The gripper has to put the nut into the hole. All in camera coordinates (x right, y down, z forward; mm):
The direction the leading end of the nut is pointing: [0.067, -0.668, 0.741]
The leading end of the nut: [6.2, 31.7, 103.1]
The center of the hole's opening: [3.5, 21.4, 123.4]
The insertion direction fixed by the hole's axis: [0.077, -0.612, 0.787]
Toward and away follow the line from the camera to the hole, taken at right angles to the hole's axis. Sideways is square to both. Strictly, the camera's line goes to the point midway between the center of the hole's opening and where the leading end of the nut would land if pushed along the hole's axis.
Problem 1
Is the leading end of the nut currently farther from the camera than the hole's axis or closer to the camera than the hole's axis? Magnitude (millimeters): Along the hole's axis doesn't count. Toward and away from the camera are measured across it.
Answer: 4.4 mm closer
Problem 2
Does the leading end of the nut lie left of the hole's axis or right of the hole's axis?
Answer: Right
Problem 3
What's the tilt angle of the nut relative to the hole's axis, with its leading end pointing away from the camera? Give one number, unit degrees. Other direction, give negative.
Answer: -4
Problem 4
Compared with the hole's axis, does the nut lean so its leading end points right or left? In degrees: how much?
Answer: 1 degree left
